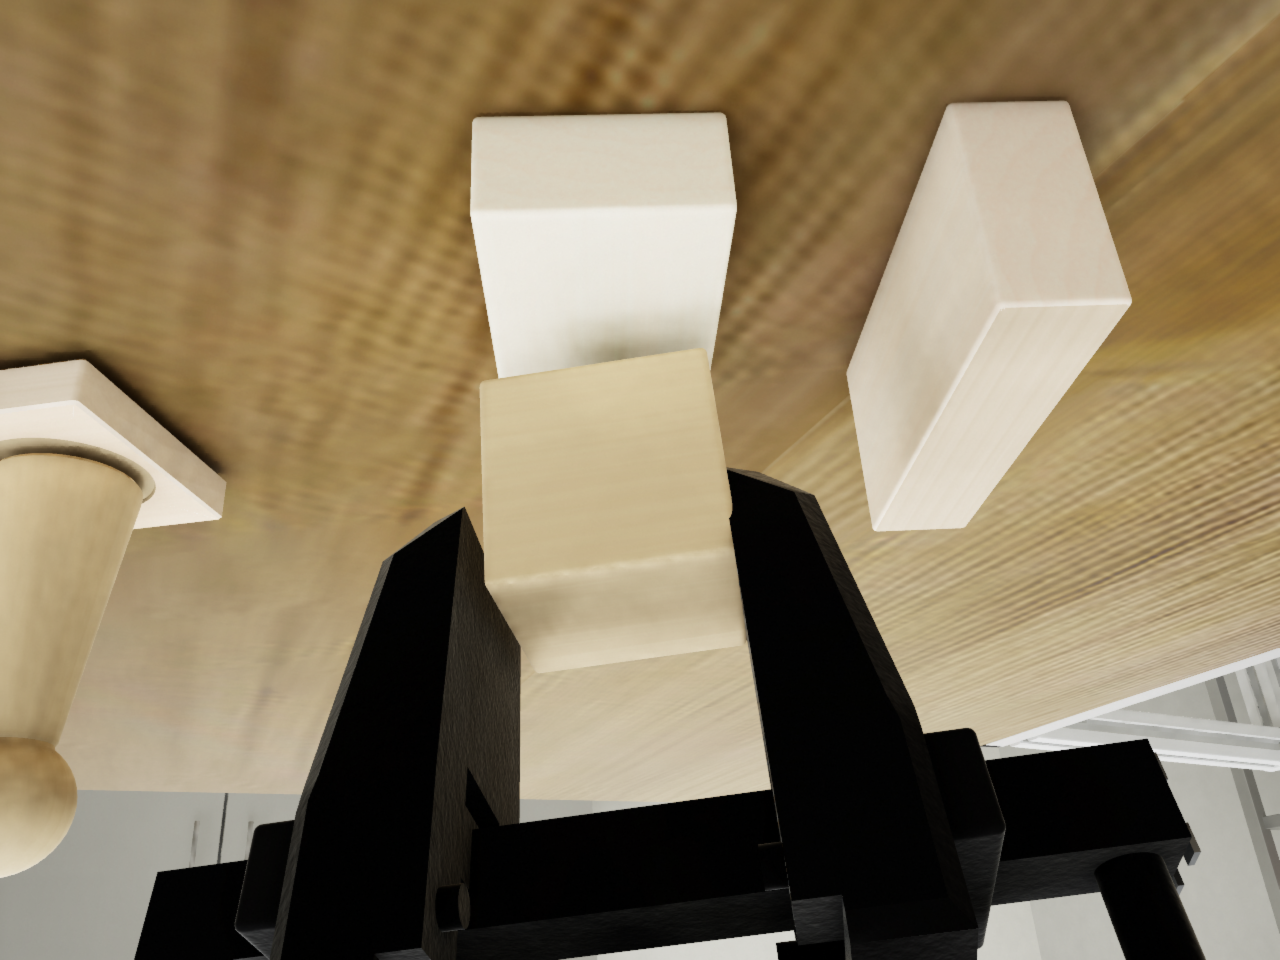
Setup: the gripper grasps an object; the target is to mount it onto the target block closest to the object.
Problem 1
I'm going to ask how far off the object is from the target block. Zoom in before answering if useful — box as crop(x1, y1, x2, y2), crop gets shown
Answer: crop(220, 70, 840, 690)
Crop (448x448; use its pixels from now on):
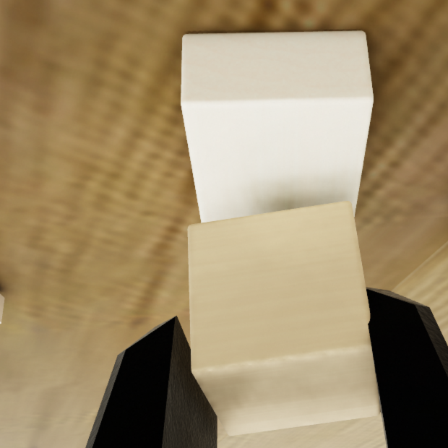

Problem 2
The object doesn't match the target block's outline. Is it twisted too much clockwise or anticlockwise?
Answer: anticlockwise

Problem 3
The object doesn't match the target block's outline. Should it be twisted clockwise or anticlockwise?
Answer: clockwise

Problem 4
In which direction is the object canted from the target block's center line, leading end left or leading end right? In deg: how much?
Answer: left, 3°

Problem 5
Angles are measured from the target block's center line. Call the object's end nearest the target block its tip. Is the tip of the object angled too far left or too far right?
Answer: Too far left

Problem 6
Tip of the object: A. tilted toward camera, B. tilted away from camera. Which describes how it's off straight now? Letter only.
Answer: B

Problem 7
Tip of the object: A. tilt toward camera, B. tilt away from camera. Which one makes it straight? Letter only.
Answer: A

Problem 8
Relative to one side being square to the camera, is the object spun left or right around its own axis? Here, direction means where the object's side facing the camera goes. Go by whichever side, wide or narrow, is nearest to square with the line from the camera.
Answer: left

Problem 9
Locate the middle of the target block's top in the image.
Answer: (278, 208)

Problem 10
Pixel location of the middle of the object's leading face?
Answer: (280, 256)

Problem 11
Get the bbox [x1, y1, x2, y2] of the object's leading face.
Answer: [186, 198, 359, 305]

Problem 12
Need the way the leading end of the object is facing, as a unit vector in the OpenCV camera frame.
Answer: [-0.10, -0.85, 0.51]

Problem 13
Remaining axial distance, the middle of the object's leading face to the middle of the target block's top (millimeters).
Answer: 10.4 mm

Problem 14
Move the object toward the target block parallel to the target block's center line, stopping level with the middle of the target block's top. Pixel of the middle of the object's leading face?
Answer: (277, 208)

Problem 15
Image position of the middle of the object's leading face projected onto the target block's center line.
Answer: (280, 256)

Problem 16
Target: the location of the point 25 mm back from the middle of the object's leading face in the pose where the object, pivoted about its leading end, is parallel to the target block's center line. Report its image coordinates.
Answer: (286, 385)

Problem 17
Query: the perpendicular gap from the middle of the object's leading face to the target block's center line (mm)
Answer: 0.1 mm
